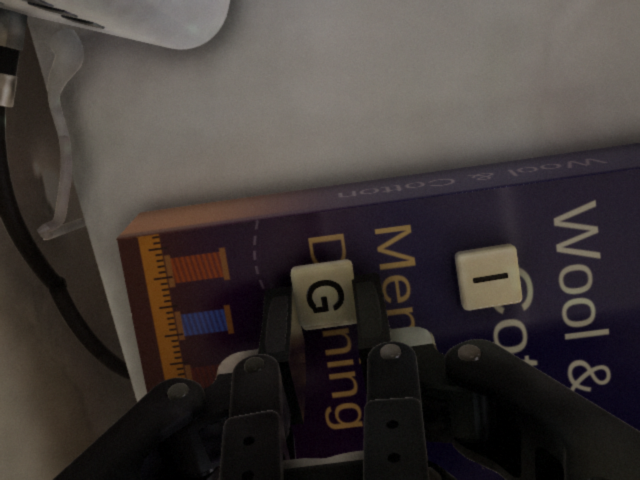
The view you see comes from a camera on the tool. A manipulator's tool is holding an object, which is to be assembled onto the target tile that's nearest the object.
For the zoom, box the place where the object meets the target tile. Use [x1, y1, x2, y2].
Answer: [260, 180, 410, 330]
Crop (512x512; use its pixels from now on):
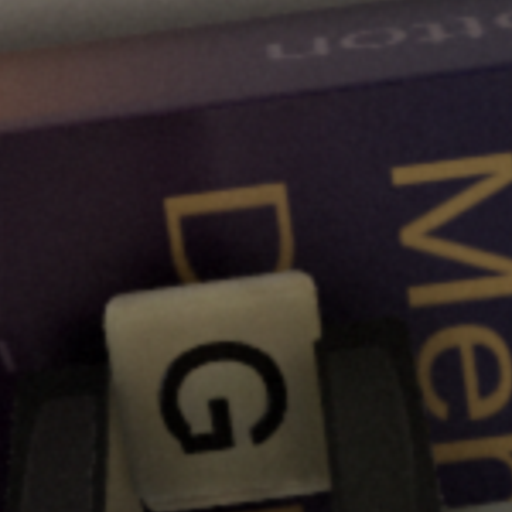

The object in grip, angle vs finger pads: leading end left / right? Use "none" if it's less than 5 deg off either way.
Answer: none

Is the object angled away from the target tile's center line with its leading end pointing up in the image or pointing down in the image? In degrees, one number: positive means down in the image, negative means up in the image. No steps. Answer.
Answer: -5

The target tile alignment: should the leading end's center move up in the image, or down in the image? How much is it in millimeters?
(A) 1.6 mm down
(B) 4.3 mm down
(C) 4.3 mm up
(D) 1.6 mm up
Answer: B

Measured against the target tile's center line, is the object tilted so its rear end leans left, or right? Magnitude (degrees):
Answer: 1 deg right

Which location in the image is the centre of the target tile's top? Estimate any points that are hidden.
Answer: [228, 408]

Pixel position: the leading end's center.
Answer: [222, 379]

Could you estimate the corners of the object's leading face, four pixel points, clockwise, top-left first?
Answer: [103, 295], [312, 266], [339, 462], [135, 489]

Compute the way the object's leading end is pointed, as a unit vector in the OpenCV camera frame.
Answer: [0.02, -0.26, 0.97]

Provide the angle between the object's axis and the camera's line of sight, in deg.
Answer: 19

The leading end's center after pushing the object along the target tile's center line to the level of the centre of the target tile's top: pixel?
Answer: [224, 364]

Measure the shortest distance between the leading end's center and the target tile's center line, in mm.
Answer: 4.3
